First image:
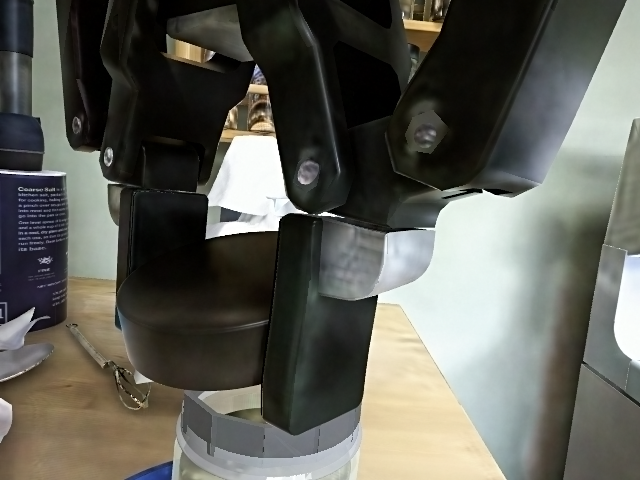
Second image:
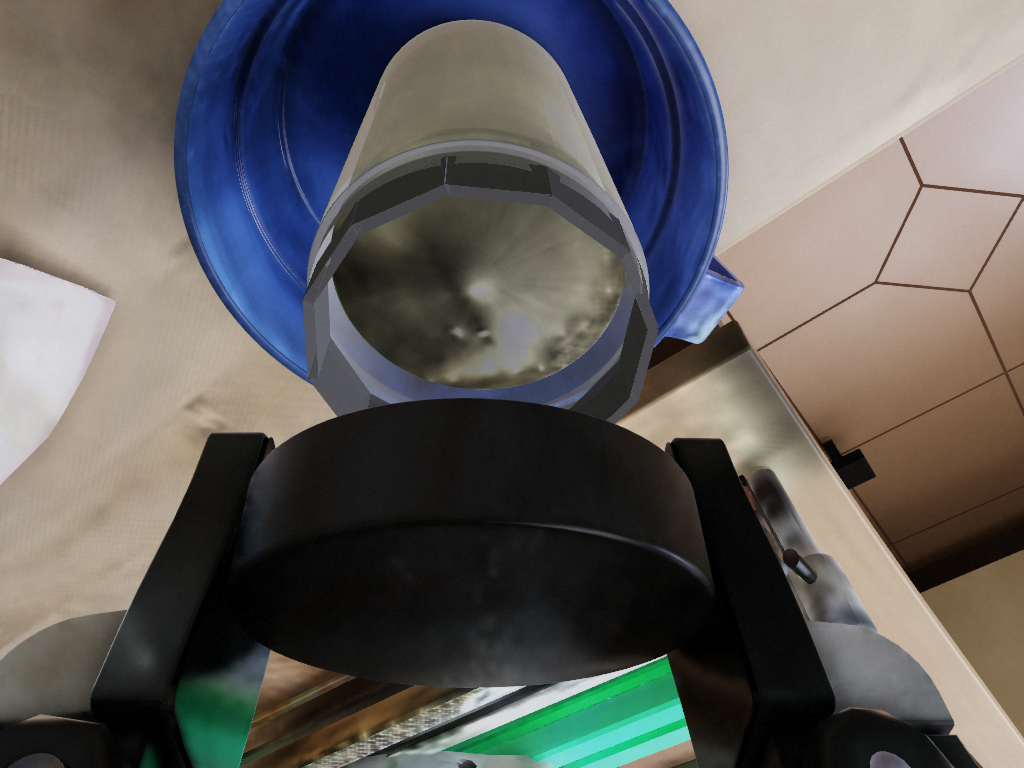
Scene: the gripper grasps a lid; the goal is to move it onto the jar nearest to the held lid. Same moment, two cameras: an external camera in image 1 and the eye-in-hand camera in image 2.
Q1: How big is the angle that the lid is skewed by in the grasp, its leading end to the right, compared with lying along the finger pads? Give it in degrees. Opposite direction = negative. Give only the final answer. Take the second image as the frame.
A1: 0
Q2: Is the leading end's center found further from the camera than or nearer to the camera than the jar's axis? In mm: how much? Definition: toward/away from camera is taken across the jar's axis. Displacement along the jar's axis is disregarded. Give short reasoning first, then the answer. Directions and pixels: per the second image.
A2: The second image: leading end at [475, 519], jar at [480, 353]
The first image: leading end at [243, 319], jar at [275, 377]
Let g be the gap along the axis, d the offset away from the second image's camera, and s the offset to the right in the second image
s ≈ -0.5 mm
In the second image it looks 20.0 mm out along the axis: 0.57 g + 0.82 d = 20.0
In the first image it looks 12.5 mm out along the axis: 0.9 g - 0.32 d - 0.3 s = 12.5
Solving: g = 18.0 mm, d = 11.9 mm
=> Further, 11.9 mm
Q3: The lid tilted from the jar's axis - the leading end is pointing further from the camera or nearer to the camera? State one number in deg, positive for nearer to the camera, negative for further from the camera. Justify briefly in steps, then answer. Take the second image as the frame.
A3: If it were straight, the lid would be seen about 48° from end-on
It's seen about 63° from end-on
Its rear end leans 63 - 48 = 15° further from the camera, so its leading end points nearer to the camera
=> 15
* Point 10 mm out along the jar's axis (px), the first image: [278, 340]
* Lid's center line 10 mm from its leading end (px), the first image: [237, 280]
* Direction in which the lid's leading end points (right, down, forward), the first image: [0.07, 0.94, 0.34]
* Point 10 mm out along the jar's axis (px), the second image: [480, 401]
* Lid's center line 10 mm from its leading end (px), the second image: [475, 600]
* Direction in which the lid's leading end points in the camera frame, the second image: [-0.03, -0.79, 0.61]
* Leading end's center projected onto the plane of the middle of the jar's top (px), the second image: [476, 423]
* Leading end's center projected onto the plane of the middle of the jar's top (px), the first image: [238, 391]
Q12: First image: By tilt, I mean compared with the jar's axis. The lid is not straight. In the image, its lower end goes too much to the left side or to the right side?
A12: right
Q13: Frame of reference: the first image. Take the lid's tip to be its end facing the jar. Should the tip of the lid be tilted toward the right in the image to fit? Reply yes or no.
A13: no
